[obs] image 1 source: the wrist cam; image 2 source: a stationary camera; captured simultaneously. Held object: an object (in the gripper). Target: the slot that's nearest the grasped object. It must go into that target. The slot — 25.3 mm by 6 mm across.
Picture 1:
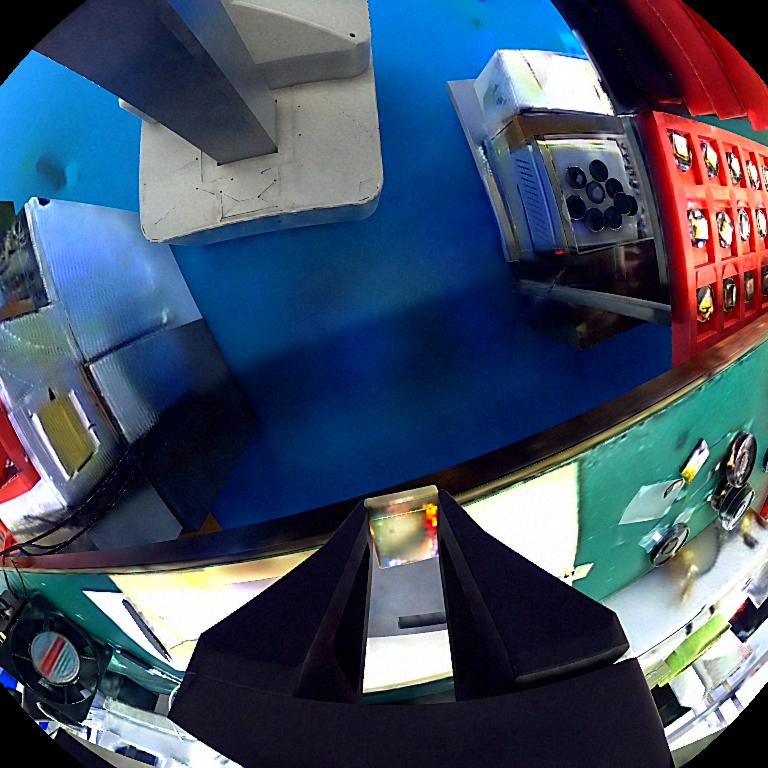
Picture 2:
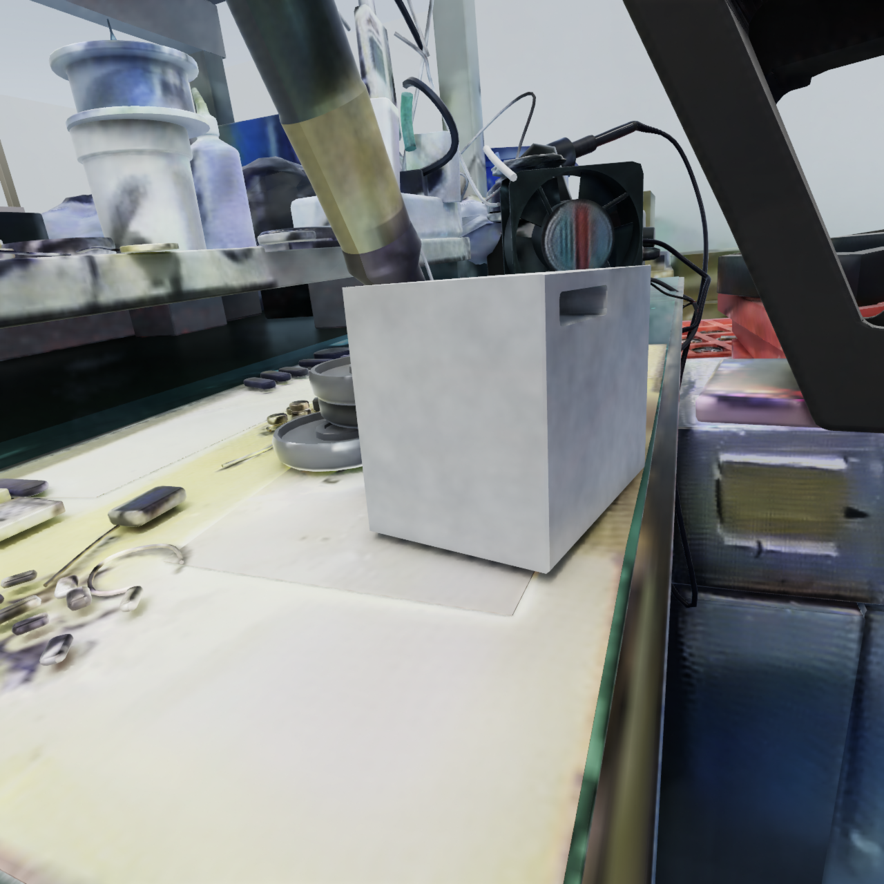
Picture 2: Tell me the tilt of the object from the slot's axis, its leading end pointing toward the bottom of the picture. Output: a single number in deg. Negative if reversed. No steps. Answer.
2
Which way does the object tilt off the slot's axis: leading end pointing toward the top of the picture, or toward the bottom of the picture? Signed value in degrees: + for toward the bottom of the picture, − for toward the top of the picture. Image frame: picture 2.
2
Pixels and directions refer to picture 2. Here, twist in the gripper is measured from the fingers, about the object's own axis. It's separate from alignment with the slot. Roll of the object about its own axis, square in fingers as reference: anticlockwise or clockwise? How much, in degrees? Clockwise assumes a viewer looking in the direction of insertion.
11° anticlockwise
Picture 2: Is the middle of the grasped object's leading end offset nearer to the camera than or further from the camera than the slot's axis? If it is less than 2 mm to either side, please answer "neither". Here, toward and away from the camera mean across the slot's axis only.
Further
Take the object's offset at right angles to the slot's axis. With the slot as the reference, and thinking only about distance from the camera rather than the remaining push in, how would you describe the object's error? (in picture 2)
Further from the camera than the target
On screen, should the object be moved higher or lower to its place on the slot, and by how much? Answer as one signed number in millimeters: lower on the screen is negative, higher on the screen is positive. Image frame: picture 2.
+15.2 mm
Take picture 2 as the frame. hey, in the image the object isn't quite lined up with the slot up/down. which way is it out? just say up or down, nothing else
down
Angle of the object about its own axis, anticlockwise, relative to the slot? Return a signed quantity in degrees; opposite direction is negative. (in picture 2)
8
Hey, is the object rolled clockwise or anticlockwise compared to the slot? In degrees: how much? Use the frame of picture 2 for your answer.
8° anticlockwise
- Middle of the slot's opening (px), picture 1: (430, 619)
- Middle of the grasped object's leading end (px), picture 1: (409, 559)
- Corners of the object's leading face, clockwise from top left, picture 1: (378, 561), (438, 547), (442, 556), (379, 570)
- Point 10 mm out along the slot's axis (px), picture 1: (429, 606)
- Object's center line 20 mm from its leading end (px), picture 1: (405, 524)
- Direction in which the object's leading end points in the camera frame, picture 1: [0.13, 0.92, 0.36]
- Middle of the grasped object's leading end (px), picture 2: (707, 388)
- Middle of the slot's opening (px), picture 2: (585, 304)
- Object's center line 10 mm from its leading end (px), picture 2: (770, 389)
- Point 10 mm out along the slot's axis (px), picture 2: (639, 302)
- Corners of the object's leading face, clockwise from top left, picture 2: (719, 357), (719, 379), (694, 423), (694, 398)
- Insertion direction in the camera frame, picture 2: [-0.83, -0.10, 0.55]
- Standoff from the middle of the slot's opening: 21.3 mm
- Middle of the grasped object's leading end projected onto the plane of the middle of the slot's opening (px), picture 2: (594, 383)
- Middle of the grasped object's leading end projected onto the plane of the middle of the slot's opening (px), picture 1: (414, 589)
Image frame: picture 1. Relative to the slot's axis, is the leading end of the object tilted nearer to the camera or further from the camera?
Further
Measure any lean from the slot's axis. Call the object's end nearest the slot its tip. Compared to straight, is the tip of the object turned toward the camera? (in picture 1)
No
